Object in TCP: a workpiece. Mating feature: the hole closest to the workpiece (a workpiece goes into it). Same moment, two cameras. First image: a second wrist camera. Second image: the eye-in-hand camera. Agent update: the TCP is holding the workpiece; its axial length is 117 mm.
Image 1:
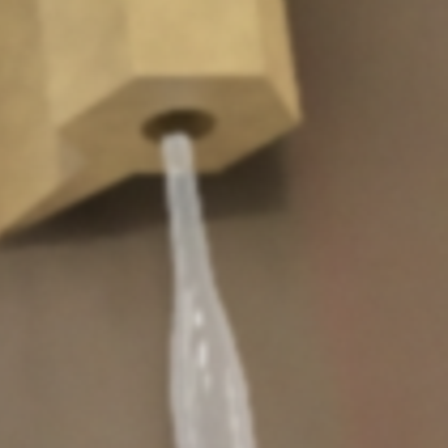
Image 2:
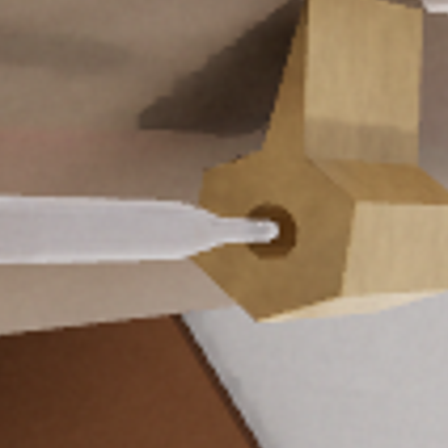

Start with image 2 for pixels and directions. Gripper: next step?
It's lined up and straight, so push it straight in.
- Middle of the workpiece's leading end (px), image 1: (175, 140)
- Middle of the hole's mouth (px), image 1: (178, 126)
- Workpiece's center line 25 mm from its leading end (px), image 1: (206, 379)
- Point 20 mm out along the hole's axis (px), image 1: (203, 315)
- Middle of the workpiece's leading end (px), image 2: (268, 230)
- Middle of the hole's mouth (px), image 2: (269, 231)
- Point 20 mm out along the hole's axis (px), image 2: (200, 231)
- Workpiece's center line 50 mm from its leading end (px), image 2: (73, 229)
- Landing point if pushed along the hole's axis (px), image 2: (273, 230)
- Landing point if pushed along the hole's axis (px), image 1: (173, 126)
